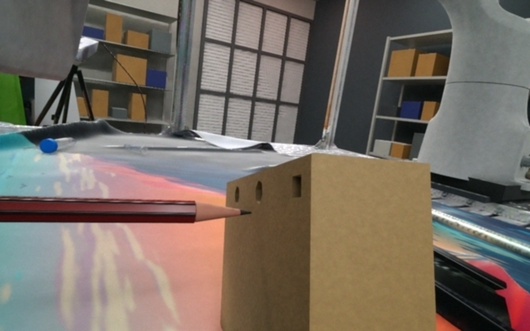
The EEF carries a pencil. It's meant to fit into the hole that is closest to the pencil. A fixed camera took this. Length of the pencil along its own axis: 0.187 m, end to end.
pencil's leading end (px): (251, 212)
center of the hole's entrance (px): (258, 192)
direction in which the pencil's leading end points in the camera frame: [0.95, 0.06, 0.31]
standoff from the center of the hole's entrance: 1.7 mm
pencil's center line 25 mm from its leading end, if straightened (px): (175, 210)
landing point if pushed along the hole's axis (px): (256, 212)
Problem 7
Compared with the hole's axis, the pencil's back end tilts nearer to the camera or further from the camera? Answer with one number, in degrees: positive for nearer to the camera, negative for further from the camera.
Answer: 0
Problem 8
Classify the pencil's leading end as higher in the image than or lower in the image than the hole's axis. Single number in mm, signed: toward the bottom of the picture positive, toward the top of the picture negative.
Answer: 7.1
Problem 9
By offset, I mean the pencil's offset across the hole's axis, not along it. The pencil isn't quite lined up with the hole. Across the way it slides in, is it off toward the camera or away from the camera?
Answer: away
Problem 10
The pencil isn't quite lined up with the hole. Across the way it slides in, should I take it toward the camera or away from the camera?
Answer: toward
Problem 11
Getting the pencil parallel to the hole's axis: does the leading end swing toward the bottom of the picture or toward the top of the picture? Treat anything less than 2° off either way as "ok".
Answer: ok
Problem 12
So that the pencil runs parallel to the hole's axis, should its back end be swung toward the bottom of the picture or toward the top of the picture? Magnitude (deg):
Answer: up, 1°
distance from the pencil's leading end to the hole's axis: 7.3 mm
